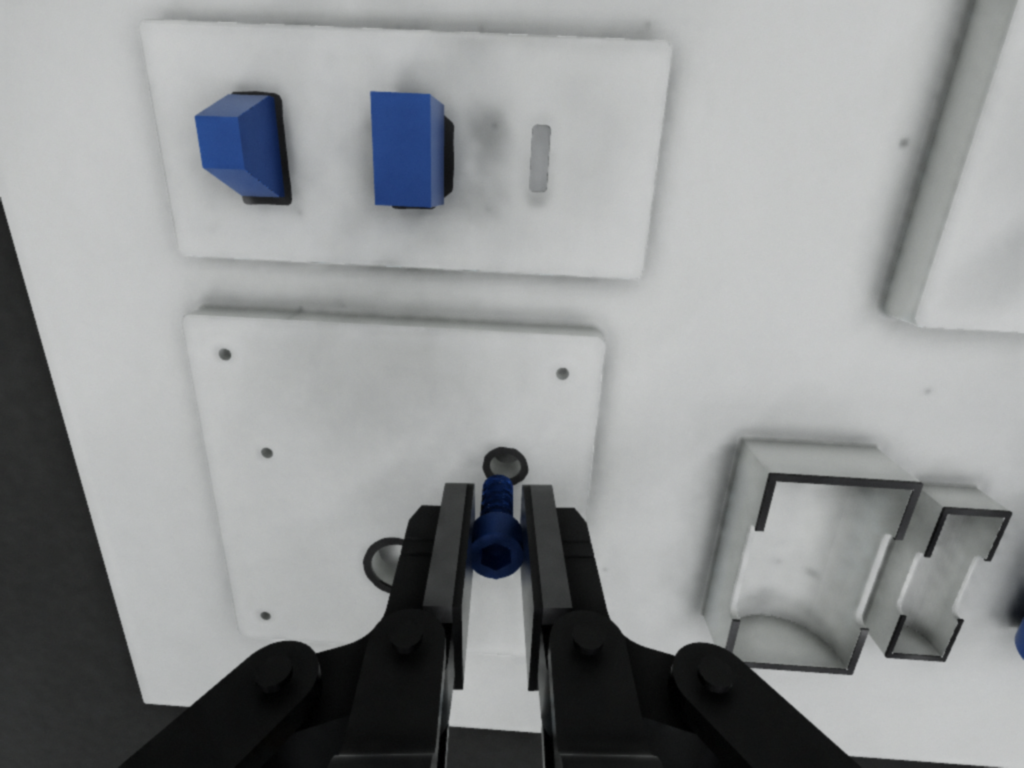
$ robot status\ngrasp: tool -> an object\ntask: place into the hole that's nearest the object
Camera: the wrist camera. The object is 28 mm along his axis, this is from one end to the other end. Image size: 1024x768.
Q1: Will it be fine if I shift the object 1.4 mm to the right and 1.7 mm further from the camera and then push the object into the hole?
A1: Not yet. That move goes the wrong way. Tilt the object's rear end 4 degrees to the left, pivoting on its leading end. Shift the object 1.4 mm to the right and 1.7 mm nearer to the camera. Then guide it straight in.
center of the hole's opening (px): (505, 467)
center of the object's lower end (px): (497, 486)
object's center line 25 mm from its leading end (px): (496, 547)
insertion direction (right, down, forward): [0.04, -0.36, 0.93]
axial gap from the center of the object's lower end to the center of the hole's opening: 7.7 mm
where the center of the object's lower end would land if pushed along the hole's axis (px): (499, 471)
